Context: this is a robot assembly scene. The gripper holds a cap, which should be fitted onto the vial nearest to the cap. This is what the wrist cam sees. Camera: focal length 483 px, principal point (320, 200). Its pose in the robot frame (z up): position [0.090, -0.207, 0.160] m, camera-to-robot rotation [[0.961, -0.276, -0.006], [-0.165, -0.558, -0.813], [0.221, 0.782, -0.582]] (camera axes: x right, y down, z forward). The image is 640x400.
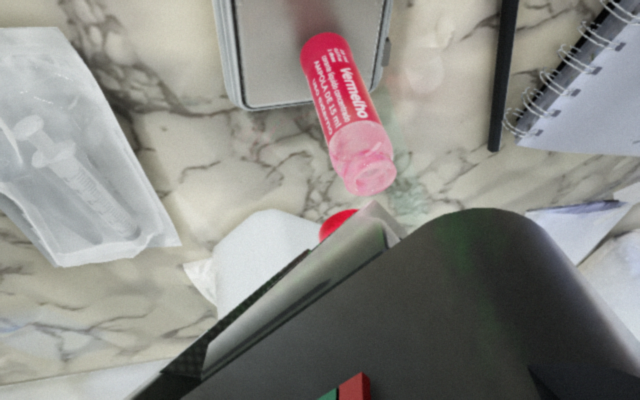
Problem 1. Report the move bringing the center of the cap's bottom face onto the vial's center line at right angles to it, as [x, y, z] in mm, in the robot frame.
[11.0, -7.8, 0.0]
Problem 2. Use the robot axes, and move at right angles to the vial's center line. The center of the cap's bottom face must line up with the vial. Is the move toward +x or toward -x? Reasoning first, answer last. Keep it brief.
Move to the right ≈ 10.3 mm, along [1.00, 0.09, 0.00]
Move further from the camera ≈ 8.7 mm, along [0.09, -1.00, 0.00]
x: 10.3 × 1.0 + 8.7 × 0.09 = 11.1 mm
=> +x
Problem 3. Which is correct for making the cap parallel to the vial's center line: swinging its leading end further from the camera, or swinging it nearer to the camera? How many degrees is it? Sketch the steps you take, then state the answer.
Leading end at (349, 232)
10 mm back along its center line: (357, 260)
If it were straight, that would be at (359, 266)
The difference has a component of 5.0 px nearer to the camera
At about 1.93 px/mm, that's 5.0 / 1.93 = 2.6 mm
Its tail end leans asin(2.6 / 10) = 15° that way, so its leading end points further from the camera
=> 15° nearer
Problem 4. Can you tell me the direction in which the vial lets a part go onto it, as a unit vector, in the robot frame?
[0.00, 0.00, -1.00]
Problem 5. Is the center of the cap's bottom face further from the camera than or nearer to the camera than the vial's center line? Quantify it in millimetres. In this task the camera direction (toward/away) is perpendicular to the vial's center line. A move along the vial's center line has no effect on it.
8.7 mm nearer
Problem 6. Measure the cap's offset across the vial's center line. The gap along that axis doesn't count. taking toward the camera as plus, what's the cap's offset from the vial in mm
+8.7 mm
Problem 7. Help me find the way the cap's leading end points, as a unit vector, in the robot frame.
[0.02, -0.26, -0.97]
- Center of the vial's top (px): (371, 180)
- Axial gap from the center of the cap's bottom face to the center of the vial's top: 19.5 mm
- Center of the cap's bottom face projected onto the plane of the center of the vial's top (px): (331, 175)
